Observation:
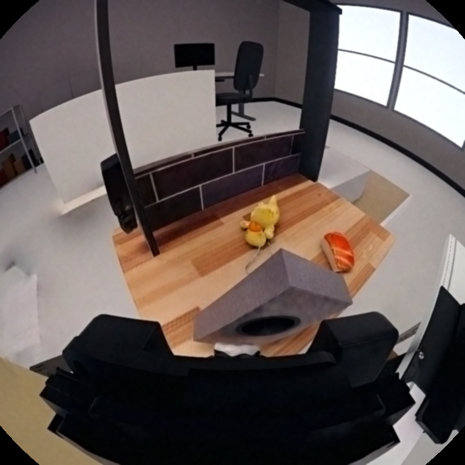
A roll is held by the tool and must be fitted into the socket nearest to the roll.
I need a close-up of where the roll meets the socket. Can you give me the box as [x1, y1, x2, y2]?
[140, 250, 320, 430]
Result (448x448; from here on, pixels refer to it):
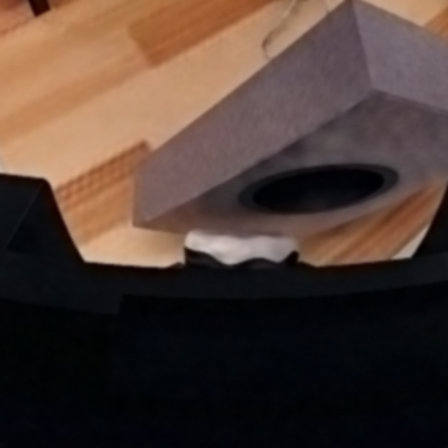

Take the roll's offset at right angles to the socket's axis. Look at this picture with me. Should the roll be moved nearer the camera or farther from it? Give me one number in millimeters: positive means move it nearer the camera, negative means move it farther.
+11 mm

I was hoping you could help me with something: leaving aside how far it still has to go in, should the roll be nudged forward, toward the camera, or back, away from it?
forward

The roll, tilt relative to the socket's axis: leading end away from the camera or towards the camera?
towards

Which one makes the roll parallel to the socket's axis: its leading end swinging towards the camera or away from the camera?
away

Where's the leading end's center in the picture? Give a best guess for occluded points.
(241, 231)

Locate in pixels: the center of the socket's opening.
(318, 192)

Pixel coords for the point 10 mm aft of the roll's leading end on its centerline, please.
(239, 263)

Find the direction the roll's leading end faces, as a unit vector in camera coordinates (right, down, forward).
[0.04, -0.88, 0.47]

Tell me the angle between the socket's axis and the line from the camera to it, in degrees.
73

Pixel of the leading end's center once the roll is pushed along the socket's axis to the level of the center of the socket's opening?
(240, 210)
